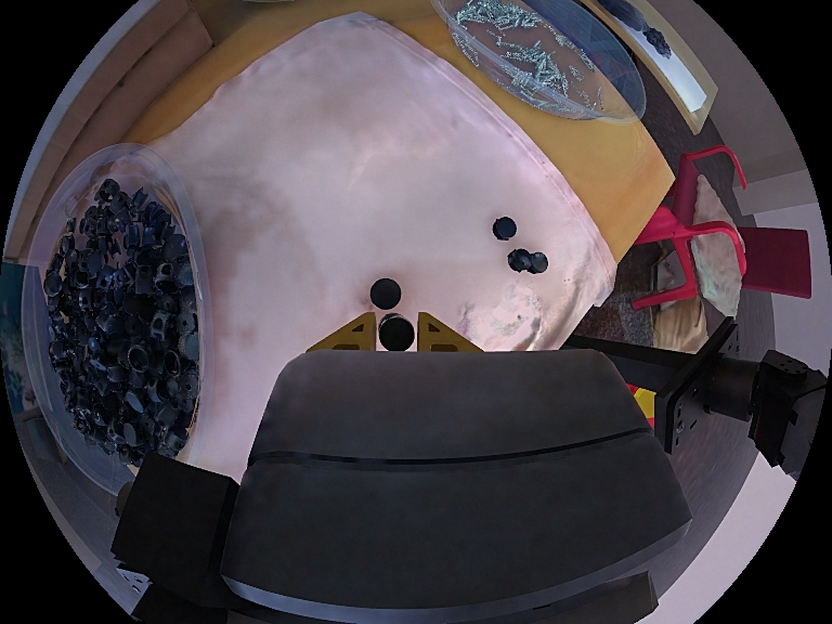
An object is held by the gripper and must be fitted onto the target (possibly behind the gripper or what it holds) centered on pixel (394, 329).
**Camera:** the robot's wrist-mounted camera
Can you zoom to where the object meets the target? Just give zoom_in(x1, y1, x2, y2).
zoom_in(350, 270, 460, 380)
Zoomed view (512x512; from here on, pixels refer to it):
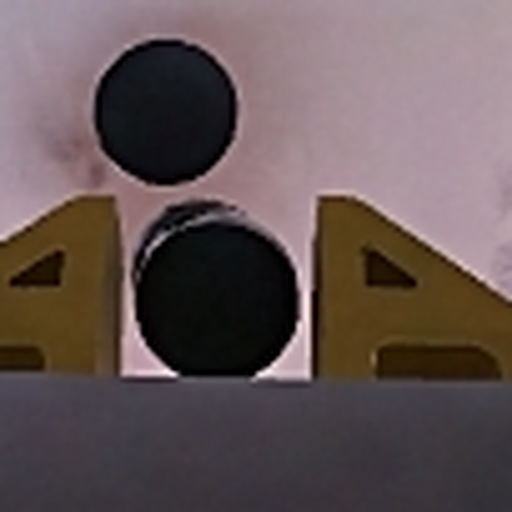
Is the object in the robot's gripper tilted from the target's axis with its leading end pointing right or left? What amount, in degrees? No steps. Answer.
4° right
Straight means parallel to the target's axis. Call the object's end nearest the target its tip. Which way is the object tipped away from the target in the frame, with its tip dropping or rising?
rising
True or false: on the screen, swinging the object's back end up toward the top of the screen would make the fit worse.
False
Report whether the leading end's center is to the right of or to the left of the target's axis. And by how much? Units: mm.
0 mm
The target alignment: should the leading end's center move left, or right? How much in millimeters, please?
0 mm
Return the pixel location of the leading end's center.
(215, 284)
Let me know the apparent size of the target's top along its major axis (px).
147
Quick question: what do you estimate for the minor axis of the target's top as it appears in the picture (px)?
144
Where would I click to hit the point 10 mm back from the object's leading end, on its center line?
(217, 304)
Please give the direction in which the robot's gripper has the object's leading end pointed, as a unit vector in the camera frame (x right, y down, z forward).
[-0.08, -0.13, 0.99]
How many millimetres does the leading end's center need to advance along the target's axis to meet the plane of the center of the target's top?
Hard to tell from nearly end-on: about 0 to 13 mm. A look from the side would help.
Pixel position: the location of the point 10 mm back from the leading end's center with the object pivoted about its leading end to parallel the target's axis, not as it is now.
(224, 295)
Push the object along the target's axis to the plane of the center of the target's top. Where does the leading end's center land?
(209, 277)
